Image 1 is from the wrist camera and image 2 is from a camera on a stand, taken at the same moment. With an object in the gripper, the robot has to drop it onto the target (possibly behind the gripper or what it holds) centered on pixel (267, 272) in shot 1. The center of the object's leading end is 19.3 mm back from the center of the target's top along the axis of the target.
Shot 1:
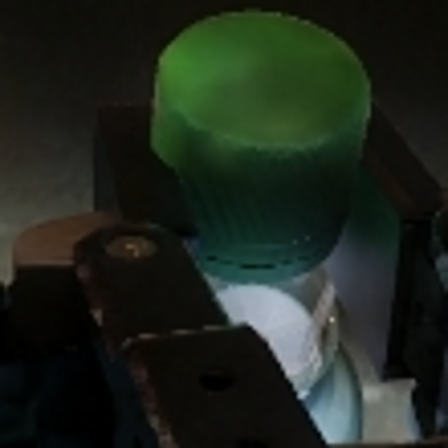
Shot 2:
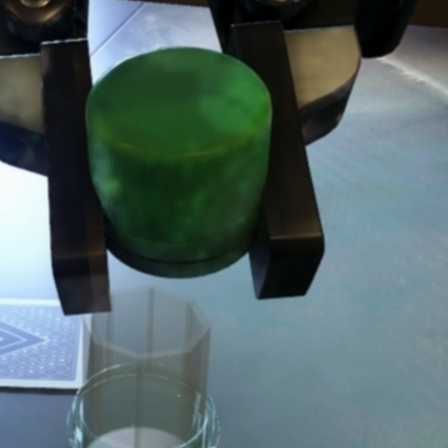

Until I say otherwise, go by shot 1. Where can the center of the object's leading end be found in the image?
(246, 209)

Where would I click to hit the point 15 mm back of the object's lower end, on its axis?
(259, 124)

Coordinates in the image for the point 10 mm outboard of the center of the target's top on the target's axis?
(274, 243)

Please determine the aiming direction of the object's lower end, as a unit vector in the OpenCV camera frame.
[0.00, 0.70, 0.72]

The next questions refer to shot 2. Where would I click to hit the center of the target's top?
(146, 319)

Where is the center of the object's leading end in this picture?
(178, 216)

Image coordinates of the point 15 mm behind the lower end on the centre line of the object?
(177, 141)

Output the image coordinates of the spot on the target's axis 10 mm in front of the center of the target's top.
(148, 266)

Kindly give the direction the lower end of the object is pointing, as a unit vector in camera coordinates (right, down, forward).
[0.07, 0.73, 0.68]

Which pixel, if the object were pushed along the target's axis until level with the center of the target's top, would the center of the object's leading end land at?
(173, 322)

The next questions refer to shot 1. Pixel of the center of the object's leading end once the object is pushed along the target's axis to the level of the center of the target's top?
(237, 269)

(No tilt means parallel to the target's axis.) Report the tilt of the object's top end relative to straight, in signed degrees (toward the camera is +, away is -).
-17°

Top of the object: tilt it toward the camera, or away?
Toward
